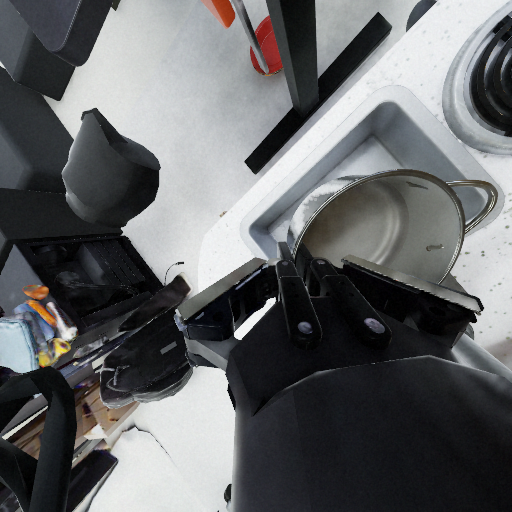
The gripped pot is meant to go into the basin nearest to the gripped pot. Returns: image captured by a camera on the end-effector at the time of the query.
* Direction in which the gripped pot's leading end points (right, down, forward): [-0.05, -0.44, 0.89]
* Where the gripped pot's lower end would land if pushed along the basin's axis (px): (337, 232)
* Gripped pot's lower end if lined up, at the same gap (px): (352, 220)
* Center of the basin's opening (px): (346, 220)
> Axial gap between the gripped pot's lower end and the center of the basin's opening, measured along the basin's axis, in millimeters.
Can't tell exactly from nearly end-on: roughly 39 to 67 mm. A look from the side would help.
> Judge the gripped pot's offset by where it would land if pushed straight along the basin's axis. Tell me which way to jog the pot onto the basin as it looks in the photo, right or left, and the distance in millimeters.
Right, 9.7 millimeters
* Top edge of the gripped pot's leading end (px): (352, 182)
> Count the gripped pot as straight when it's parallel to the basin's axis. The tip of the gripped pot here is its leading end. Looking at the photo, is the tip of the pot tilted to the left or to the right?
To the left.
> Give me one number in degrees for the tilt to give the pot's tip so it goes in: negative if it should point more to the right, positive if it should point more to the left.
-20.4°
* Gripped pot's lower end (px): (340, 235)
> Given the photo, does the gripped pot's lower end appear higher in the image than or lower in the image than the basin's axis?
Lower
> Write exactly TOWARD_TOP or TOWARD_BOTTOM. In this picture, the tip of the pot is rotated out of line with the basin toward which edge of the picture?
TOWARD_TOP
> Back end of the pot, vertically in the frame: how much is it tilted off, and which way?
15.8°, down
